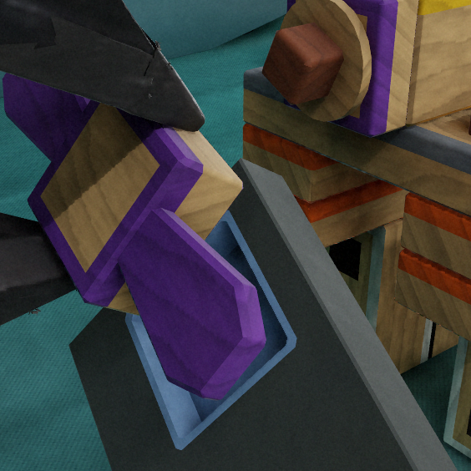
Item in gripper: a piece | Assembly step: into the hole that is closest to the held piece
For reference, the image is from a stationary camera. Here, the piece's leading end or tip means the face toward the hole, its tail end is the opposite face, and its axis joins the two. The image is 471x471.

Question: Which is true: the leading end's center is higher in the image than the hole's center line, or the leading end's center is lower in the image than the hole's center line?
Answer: Higher
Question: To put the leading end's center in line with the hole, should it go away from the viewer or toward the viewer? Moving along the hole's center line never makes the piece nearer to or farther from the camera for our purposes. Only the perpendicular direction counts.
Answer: Away
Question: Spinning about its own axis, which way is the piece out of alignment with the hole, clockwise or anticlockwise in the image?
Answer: It's out anticlockwise.
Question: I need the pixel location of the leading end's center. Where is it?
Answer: (160, 205)
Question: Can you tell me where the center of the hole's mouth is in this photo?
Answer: (202, 328)
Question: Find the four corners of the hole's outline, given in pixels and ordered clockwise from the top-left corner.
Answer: (224, 217), (289, 341), (180, 441), (130, 317)
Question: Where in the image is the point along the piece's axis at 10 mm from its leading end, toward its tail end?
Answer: (120, 190)
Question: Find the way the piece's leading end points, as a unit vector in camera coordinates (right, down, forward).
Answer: [0.69, 0.20, 0.70]
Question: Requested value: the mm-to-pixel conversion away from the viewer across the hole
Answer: 3.3
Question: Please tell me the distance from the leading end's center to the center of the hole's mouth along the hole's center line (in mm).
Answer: 24
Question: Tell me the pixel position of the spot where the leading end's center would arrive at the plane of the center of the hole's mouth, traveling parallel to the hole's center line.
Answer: (245, 236)
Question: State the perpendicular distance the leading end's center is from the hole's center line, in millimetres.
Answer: 21
